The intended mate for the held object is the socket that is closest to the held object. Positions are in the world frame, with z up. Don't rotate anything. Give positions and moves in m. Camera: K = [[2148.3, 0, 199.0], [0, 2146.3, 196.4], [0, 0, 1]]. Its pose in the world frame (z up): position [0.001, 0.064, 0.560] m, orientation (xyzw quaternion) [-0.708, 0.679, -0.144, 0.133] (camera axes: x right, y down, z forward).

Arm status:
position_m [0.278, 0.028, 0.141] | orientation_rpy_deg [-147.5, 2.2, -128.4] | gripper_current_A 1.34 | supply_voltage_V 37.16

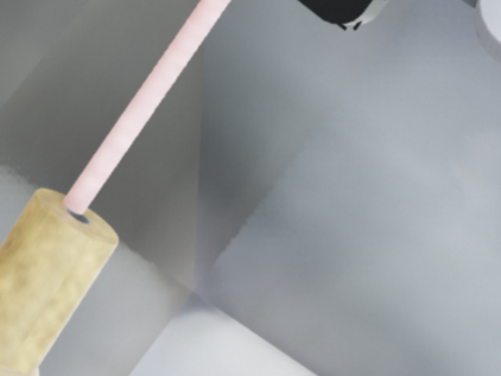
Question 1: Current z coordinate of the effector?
0.141 m

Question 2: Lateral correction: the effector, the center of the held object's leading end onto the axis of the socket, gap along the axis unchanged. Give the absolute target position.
[0.276, 0.026, 0.142]
